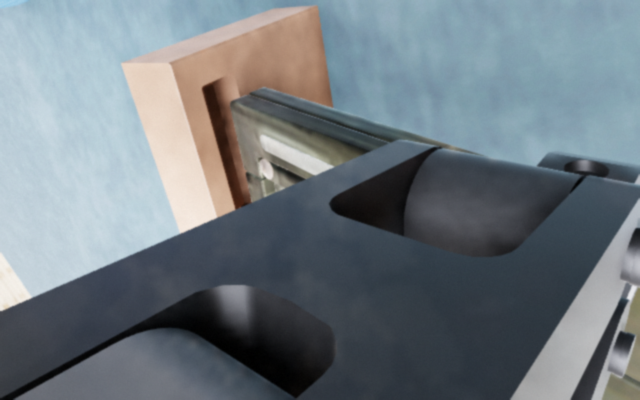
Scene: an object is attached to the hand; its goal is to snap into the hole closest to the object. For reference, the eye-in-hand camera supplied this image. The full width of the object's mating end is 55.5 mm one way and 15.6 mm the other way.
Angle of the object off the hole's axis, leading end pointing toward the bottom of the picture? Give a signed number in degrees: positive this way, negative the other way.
-11

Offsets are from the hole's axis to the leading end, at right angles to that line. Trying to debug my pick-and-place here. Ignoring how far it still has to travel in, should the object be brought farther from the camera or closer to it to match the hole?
Closer

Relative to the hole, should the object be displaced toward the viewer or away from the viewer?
Toward the viewer

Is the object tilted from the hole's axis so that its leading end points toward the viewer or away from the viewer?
Away

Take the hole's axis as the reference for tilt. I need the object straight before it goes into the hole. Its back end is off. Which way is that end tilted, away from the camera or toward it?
Toward the camera.
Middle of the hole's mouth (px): (237, 153)
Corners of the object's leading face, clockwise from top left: (227, 99), (264, 85), (288, 214), (257, 231)
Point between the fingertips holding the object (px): (576, 315)
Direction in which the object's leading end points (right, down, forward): [-0.64, -0.33, 0.69]
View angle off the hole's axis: 47°
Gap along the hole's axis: 0.5 cm
